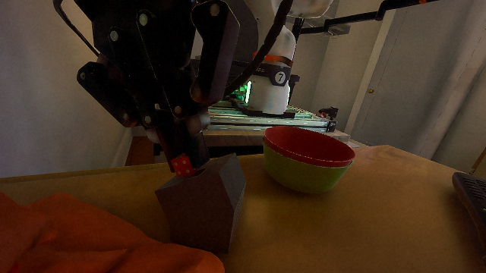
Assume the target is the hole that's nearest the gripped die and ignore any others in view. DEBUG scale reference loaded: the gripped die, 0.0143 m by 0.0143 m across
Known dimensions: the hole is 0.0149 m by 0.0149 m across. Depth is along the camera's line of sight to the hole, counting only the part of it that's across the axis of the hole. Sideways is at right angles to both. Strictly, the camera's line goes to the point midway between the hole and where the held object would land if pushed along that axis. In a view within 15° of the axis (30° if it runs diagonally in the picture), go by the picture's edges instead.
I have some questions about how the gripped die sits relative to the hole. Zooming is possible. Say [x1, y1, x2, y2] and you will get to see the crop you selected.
[140, 140, 240, 240]
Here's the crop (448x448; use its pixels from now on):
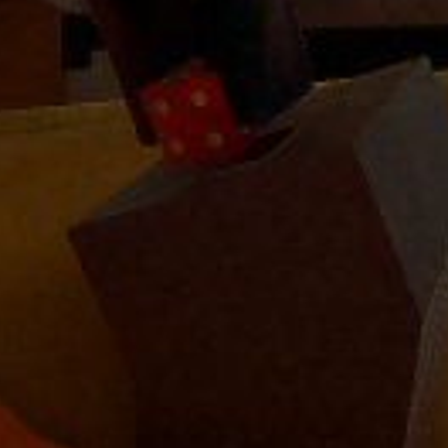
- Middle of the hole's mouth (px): (248, 150)
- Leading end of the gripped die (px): (224, 142)
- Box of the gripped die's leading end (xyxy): [167, 117, 276, 169]
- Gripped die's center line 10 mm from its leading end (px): (204, 90)
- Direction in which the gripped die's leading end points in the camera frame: [0.28, 0.94, 0.21]
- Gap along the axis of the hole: 2.6 mm
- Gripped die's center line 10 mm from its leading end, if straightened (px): (201, 90)
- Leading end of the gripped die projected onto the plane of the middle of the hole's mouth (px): (229, 156)

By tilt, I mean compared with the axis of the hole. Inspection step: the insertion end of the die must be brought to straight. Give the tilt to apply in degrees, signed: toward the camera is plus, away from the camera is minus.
6°

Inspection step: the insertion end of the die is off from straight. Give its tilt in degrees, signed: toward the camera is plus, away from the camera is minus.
-6°

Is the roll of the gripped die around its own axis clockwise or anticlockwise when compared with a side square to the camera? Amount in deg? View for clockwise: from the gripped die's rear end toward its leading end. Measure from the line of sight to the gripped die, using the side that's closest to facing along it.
34° clockwise

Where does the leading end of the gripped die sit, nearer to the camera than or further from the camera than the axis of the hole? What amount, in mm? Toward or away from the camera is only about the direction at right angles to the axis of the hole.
Can't tell exactly from this view: probably between 4.0 mm nearer and 8.0 mm further. I'd look again from closer, or from another side.

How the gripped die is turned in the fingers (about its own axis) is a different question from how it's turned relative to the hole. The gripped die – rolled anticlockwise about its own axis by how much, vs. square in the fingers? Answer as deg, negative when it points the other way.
4

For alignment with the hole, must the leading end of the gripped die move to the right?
Yes

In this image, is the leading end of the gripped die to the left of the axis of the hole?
Yes
